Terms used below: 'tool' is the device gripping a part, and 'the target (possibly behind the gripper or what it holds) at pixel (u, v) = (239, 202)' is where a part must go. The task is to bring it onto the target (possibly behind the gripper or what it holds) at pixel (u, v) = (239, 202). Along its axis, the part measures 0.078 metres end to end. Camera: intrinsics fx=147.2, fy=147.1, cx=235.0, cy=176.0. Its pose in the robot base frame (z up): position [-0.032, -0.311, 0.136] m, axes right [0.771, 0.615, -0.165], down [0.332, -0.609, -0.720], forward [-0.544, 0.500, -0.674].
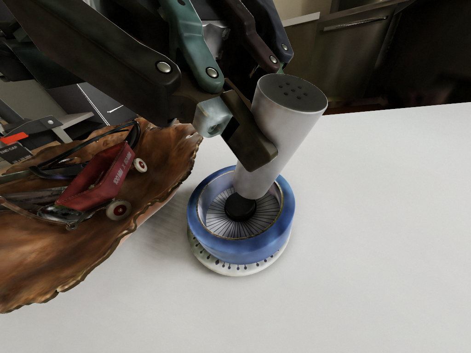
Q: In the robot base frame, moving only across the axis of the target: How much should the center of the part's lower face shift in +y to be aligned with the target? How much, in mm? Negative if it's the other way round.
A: -9.1

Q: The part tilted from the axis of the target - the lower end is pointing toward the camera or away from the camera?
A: Away

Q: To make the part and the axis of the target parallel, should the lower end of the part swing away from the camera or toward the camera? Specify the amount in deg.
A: Toward, 16°

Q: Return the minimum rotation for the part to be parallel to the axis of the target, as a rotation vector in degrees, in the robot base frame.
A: [0, -23, 0]

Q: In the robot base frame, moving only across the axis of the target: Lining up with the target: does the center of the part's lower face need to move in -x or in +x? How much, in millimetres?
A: -x, 10.2 mm

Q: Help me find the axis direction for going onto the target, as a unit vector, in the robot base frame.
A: [0.00, 0.00, -1.00]

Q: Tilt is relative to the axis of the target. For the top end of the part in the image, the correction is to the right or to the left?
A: left

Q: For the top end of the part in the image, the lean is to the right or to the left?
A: right

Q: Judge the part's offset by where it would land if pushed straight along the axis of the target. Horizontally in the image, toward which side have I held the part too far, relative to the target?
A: The right.

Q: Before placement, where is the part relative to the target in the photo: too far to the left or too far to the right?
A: It's too far to the right.
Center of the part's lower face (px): (250, 182)
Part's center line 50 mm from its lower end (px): (270, 139)
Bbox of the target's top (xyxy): [224, 190, 254, 215]
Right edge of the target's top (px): (254, 199)
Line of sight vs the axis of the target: 38°
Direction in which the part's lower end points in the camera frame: [-0.15, 0.54, 0.83]
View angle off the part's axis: 34°
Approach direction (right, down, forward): [0.17, 0.72, 0.67]
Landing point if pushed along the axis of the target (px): (252, 200)
